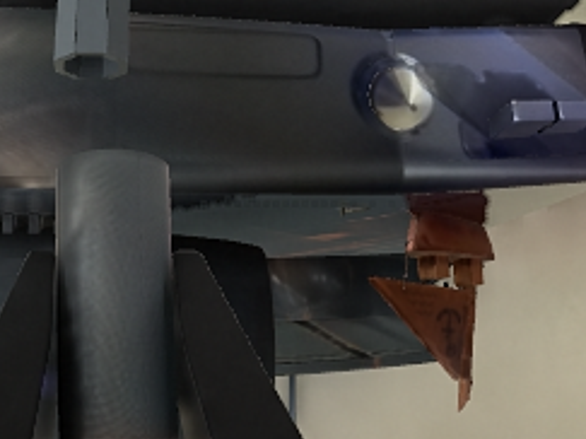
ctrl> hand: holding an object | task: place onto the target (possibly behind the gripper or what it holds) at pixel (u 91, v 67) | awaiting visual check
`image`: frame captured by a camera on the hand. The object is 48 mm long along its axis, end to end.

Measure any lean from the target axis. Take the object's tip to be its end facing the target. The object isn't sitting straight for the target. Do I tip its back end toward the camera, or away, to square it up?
Away

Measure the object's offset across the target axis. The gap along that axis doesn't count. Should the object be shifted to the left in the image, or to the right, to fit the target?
It should be shifted to the left.

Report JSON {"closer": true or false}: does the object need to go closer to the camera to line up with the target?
{"closer": false}

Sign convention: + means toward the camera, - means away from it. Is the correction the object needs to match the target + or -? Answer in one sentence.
The correction is -.

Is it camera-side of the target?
Yes.
